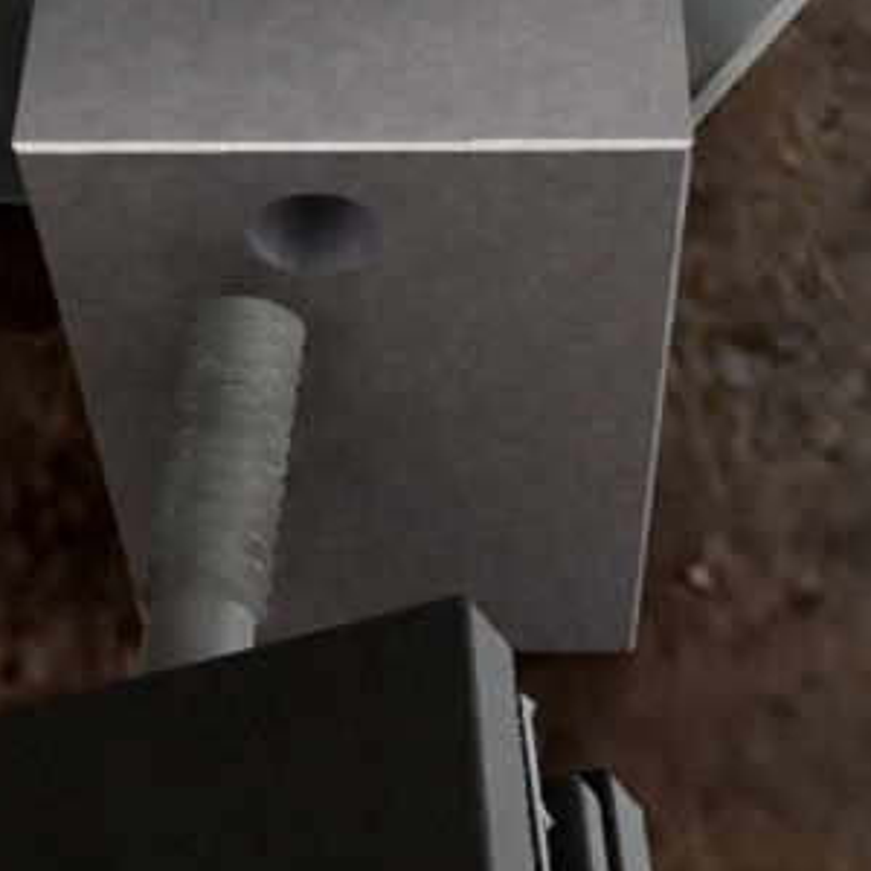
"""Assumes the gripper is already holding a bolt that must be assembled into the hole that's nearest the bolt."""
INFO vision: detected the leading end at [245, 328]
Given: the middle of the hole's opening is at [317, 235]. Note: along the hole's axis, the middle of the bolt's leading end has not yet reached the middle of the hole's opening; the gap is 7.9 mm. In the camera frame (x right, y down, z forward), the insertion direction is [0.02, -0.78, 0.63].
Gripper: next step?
Swing the bolt's tail end 4 deg right, pivoting on its leading end. Move the bolt 4.4 mm right. Then slide it straight in.
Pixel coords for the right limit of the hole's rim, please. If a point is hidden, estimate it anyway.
[388, 239]
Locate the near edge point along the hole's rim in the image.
[321, 193]
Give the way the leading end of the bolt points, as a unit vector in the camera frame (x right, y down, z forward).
[0.09, -0.79, 0.61]
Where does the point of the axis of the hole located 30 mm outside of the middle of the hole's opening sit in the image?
[297, 651]
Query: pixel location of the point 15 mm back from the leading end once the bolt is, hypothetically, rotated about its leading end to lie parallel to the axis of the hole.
[230, 537]
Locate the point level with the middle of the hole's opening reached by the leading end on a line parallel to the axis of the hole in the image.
[252, 228]
